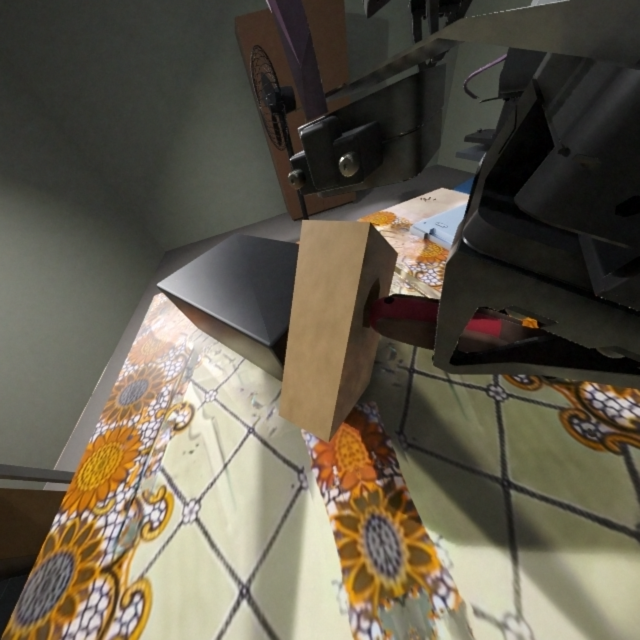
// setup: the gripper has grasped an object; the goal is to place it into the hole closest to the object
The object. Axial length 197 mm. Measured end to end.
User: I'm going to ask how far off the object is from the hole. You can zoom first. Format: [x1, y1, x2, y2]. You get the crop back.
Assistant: [300, 170, 550, 420]
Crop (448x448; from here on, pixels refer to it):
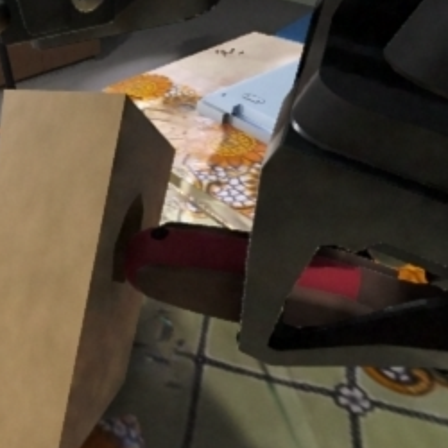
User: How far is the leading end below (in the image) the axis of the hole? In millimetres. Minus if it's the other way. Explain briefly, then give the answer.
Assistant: Leading end at (130, 256), hole at (128, 241)
Gap along the axis ≈ 2.0 mm
Pushed straight in, it lands at (125, 255)
Its miss has a component of 13.9 px down in the image
Scale that way ≈ 2.73 px/mm
Offset = 13.9 / 2.73 = 5.1 mm
Answer: 5.1
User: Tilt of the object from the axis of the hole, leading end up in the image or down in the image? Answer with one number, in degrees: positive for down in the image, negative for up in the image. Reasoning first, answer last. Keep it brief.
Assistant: Leading end at (130, 256)
50 mm back along its center line: (293, 289)
If it were straight, that would be at (290, 292)
The difference has a component of 3.9 px up in the image
At about 3.34 px/mm, that's 3.9 / 3.34 = 1.2 mm
Its rear end leans asin(1.2 / 50) = 1° that way, so its leading end points down in the image
Answer: 1
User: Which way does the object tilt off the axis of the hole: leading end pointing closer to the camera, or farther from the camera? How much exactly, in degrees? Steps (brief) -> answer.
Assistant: If it were straight, the object would be seen about 78° from end-on
It's seen about 72° from end-on
Its rear end leans 78 - 72 = 6° closer to the camera, so its leading end points farther from the camera
Answer: 6° farther
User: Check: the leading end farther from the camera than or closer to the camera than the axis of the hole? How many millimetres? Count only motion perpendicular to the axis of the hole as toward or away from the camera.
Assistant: Hard to tell from this view: somewhere between 5.0 mm closer and 7.0 mm farther. A closer look or another angle would help.
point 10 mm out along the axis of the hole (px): (156, 247)
